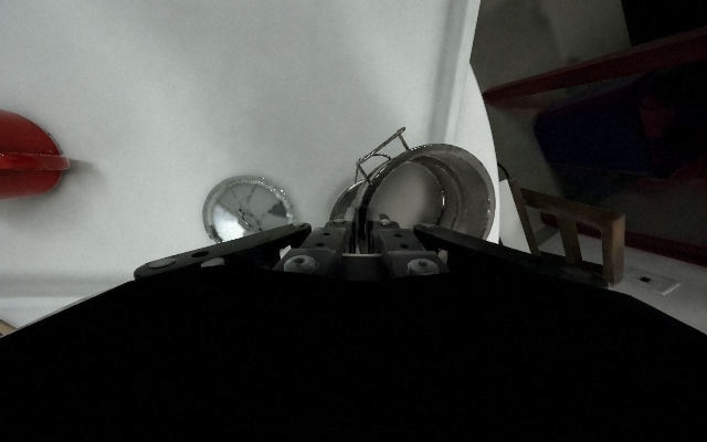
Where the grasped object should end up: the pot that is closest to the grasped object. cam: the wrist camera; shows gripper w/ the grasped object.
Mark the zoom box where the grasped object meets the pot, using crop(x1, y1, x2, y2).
crop(300, 60, 560, 320)
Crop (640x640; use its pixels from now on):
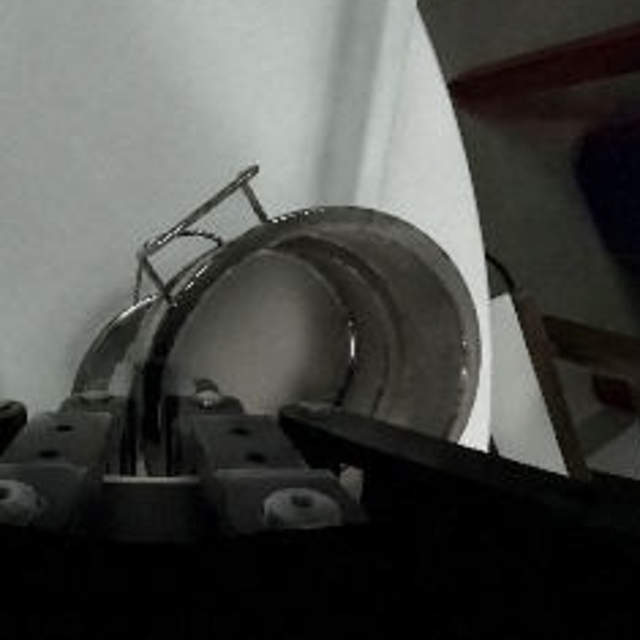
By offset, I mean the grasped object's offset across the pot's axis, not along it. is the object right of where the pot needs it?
yes
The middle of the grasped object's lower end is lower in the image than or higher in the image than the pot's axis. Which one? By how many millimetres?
21.6 mm higher
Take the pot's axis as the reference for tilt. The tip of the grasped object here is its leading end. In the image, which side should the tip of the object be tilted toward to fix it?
Right
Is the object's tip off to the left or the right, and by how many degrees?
The left, 4.8°
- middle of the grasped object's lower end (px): (246, 363)
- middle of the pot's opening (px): (199, 416)
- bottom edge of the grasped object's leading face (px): (237, 468)
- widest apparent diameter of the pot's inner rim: 241 px
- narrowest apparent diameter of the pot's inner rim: 225 px
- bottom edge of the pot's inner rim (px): (196, 527)
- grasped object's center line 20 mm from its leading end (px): (272, 379)
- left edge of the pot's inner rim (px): (77, 421)
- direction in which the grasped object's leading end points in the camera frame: [-0.20, -0.30, 0.93]
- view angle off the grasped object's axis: 27.9°
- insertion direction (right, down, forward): [-0.12, -0.25, 0.96]
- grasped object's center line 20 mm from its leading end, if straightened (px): (267, 375)
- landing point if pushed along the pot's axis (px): (237, 358)
